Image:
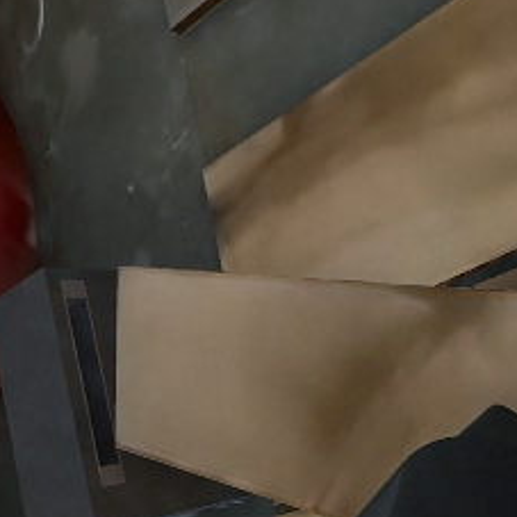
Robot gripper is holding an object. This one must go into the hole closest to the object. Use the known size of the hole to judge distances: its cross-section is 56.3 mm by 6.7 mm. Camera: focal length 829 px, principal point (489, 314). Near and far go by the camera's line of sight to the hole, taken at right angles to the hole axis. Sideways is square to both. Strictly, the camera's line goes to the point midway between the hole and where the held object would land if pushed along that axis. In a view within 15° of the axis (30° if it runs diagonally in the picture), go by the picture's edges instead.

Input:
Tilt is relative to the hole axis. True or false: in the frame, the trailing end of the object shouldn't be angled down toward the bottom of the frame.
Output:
True
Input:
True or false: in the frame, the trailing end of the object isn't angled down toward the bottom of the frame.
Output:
False
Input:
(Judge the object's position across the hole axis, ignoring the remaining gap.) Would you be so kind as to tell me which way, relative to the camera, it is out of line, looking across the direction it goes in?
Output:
Toward the camera
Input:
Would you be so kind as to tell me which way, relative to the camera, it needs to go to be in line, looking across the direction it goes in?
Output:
Away from the camera
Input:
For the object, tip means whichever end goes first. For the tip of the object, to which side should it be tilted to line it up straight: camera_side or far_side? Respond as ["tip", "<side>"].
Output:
["tip", "camera_side"]
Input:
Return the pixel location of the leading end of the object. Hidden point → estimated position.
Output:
(123, 356)
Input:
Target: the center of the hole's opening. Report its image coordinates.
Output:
(92, 380)
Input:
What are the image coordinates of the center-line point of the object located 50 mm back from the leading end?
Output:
(218, 375)
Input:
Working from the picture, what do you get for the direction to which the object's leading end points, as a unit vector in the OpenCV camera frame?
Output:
[-0.78, -0.07, 0.63]
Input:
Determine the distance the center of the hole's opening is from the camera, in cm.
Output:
29.7 cm
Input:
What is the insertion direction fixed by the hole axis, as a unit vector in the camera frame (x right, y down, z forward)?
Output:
[-0.79, 0.32, 0.52]
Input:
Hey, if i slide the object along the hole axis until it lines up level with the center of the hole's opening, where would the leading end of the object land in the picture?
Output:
(77, 380)
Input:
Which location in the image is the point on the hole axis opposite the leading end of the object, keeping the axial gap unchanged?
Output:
(138, 356)
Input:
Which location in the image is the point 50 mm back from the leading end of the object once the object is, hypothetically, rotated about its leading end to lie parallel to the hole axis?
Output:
(228, 301)
